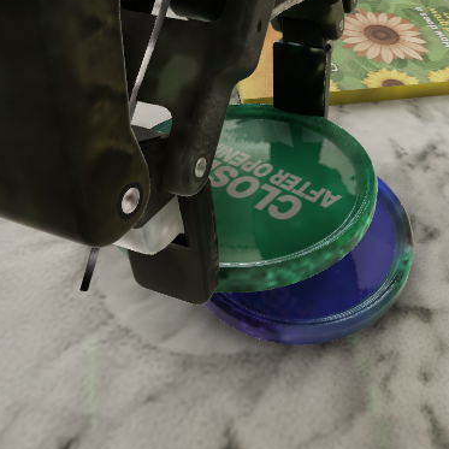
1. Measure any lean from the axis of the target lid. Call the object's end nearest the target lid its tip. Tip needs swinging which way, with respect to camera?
Away from the camera.
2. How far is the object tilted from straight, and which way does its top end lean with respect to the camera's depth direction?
5 degrees, top end away from the camera
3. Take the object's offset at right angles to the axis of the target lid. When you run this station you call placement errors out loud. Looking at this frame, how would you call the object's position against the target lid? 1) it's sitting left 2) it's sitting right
1
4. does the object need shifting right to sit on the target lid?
yes
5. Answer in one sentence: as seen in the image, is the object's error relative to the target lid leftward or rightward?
Its error is leftward.
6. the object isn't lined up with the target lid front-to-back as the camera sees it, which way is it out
forward, toward the camera
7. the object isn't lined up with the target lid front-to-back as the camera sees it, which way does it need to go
back, away from the camera
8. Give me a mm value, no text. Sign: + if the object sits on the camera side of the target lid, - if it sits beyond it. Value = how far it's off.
3
